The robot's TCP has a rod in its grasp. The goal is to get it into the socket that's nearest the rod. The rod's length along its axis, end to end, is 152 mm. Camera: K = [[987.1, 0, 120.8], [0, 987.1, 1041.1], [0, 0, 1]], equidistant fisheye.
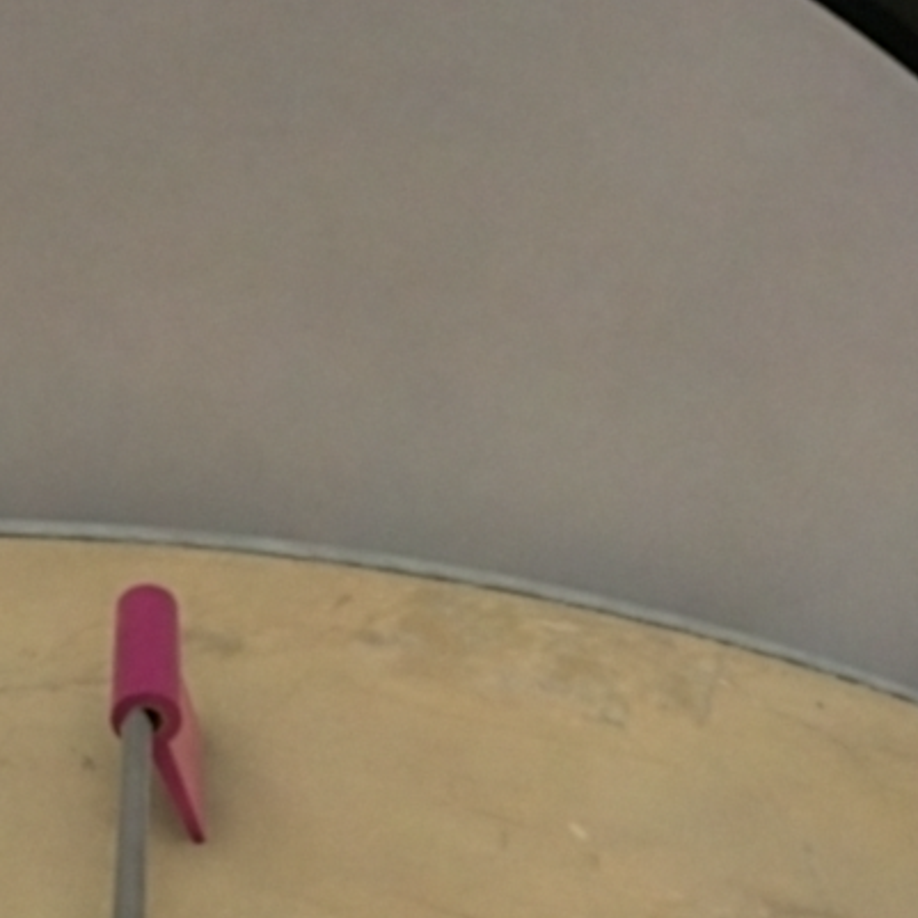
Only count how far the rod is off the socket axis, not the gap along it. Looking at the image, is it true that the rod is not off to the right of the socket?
Yes
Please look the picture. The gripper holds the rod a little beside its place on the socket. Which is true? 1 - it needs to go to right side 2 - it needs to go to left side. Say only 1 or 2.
1
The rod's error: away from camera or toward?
Toward the camera.
